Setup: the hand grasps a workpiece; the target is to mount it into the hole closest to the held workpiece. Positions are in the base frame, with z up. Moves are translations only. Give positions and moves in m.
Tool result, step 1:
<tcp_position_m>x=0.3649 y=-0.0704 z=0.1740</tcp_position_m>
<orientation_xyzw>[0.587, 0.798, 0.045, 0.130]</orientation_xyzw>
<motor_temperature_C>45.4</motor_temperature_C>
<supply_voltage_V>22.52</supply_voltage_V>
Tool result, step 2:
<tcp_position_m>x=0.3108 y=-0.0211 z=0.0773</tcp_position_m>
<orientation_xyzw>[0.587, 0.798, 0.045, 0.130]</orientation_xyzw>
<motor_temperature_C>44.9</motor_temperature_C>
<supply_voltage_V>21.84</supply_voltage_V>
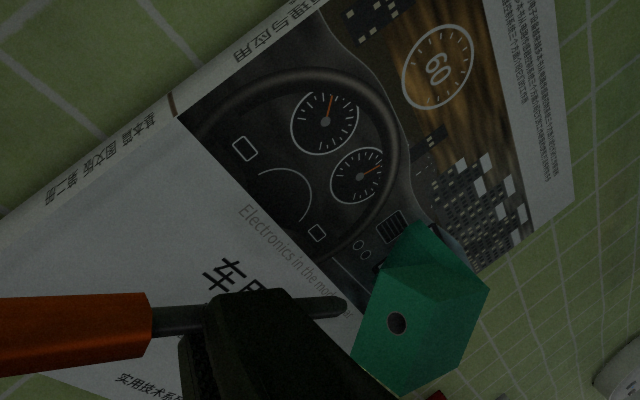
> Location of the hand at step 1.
x=0.3649 y=-0.0704 z=0.1740

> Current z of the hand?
0.0773 m

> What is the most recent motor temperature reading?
44.9 C
